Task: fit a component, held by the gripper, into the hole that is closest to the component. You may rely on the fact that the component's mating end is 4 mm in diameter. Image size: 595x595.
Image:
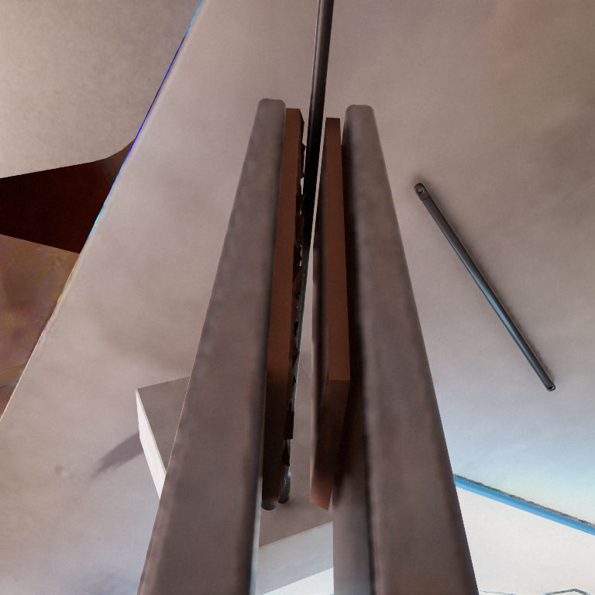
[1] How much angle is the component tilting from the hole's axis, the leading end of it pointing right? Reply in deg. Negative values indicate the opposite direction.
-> 1
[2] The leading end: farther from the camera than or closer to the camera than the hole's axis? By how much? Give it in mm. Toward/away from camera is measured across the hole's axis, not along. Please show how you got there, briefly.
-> Leading end at [281, 499], hole at [268, 502]
Gap along the axis ≈ 0.0 mm
Pushed straight in, it lands at [281, 499]
Its miss has a component of 4.9 px farther from the camera
Scale that way ≈ 3.17 px/mm
Offset = 4.9 / 3.17 = 1.5 mm
Final answer: 1.5 mm farther
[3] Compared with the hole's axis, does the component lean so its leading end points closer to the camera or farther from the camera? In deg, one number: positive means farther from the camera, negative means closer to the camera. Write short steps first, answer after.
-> If it were straight, the component would be seen about 36° from end-on
It's seen about 26° from end-on
Its rear end leans 36 - 26 = 10° closer to the camera, so its leading end points farther from the camera
Final answer: 10
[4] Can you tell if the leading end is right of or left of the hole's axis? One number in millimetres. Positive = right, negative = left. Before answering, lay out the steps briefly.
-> Leading end at [281, 499], hole at [268, 502]
Gap along the axis ≈ 0.0 mm
Pushed straight in, it lands at [281, 499]
Its miss has a component of 13.0 px right
Scale that way ≈ 3.73 px/mm
Offset = 13.0 / 3.73 = 3.5 mm
Final answer: 3.5
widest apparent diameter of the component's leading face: 14 px
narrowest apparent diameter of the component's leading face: 13 px
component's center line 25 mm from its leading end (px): [286, 451]
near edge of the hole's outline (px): [267, 510]
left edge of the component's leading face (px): [275, 498]
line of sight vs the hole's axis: 36°
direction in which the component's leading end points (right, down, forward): [-0.06, 0.69, 0.72]
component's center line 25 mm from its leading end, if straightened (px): [289, 436]
